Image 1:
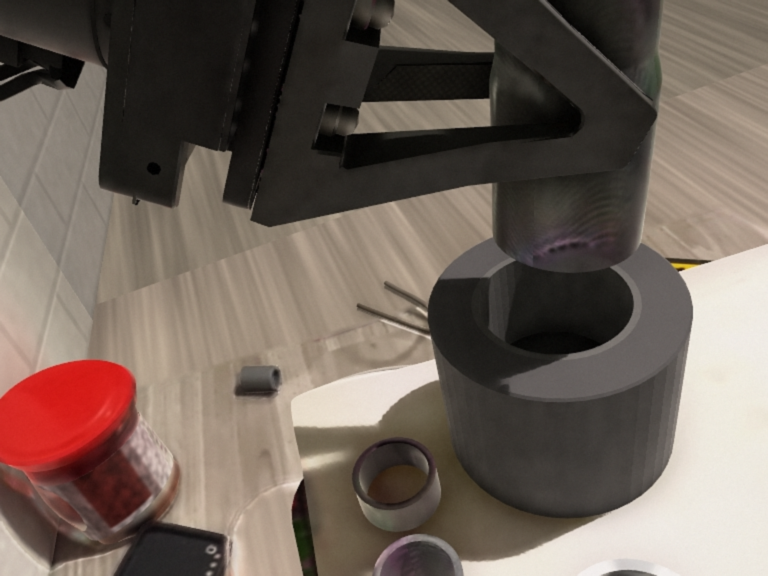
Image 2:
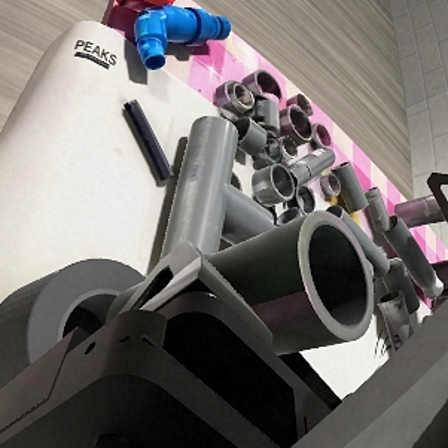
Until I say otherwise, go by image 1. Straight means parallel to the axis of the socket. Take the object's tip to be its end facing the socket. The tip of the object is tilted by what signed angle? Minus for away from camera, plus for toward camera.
+3.9°

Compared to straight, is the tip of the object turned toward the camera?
Yes

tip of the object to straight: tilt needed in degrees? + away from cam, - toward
+3.9°

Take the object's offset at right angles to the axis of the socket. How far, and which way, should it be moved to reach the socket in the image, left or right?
3.5 mm left

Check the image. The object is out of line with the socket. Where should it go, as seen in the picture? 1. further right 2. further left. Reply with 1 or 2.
2

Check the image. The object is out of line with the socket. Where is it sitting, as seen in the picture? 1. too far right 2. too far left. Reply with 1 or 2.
1

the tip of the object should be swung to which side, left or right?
right
